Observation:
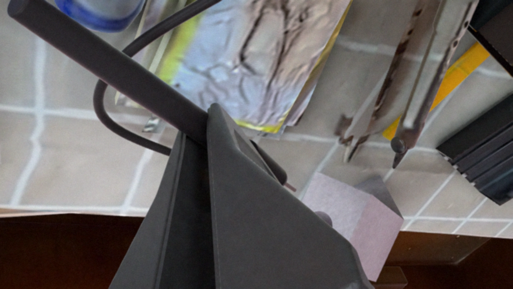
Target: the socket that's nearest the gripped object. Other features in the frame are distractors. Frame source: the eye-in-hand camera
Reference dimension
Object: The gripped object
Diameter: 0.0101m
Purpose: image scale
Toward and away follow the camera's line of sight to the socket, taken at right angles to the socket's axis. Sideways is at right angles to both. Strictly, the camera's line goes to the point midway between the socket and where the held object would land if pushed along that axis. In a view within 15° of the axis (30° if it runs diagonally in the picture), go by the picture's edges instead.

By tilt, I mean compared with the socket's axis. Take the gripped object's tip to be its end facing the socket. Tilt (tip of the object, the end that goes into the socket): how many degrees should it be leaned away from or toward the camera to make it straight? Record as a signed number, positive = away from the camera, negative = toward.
3°

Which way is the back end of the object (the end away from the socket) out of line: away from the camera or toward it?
Away from the camera

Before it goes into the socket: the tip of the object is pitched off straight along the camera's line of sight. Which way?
Toward the lens

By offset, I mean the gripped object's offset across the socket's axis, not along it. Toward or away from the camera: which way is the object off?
Away from the camera

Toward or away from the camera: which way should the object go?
Toward the camera

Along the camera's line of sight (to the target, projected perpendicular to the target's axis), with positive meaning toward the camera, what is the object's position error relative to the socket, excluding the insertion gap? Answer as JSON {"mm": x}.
{"mm": -5.1}

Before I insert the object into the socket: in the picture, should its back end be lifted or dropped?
Dropped

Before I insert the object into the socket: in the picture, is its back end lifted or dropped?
Lifted

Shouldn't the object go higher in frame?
No

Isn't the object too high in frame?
Yes

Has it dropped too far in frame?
No
